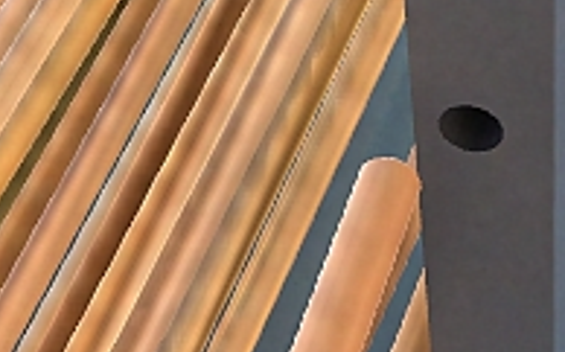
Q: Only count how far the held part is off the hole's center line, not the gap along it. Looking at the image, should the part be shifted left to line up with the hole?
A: No
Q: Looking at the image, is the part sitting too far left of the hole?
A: Yes
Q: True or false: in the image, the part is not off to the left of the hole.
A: False
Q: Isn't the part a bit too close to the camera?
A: Yes
